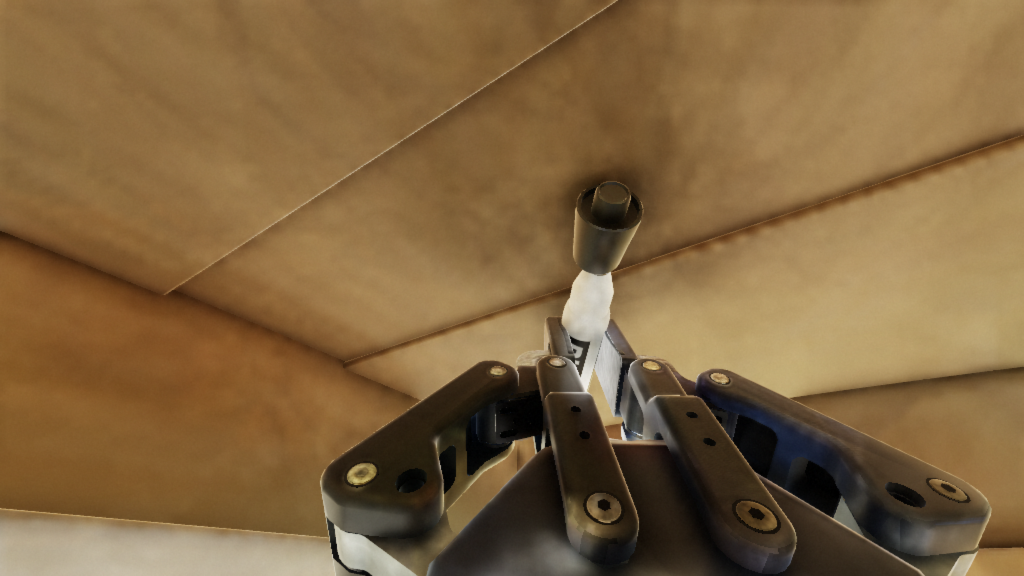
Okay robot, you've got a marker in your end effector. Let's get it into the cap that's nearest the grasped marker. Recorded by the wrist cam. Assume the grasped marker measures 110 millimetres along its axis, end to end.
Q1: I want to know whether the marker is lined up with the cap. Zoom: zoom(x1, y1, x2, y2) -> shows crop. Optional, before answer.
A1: zoom(530, 210, 680, 360)
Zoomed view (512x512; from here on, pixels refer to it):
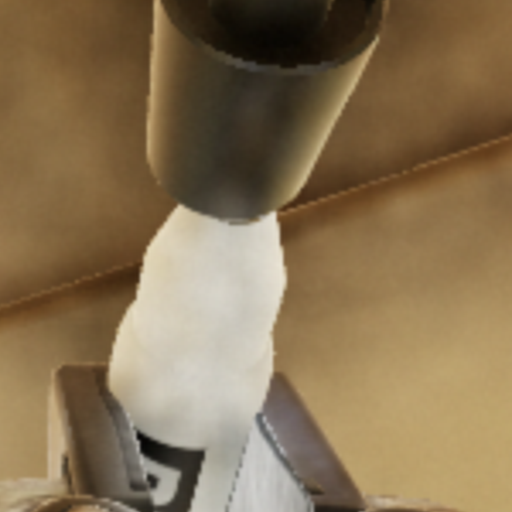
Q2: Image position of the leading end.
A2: [232, 196]
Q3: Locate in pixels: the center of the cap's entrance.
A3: [226, 157]
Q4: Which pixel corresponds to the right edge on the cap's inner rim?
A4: [302, 176]
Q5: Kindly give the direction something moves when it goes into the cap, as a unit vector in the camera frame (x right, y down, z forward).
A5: [0.00, -0.57, -0.82]
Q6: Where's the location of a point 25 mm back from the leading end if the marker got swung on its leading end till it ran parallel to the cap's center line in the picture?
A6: [193, 332]
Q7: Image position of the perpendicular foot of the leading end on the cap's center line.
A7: [220, 179]
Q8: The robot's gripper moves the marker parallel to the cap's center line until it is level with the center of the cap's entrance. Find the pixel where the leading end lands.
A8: [239, 174]
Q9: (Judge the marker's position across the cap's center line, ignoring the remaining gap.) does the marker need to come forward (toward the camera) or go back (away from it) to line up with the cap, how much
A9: back, 1.7 mm
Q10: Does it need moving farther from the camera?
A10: Yes.
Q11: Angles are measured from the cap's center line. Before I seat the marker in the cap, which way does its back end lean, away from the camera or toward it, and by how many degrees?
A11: Toward the camera, by 11.2 degrees.
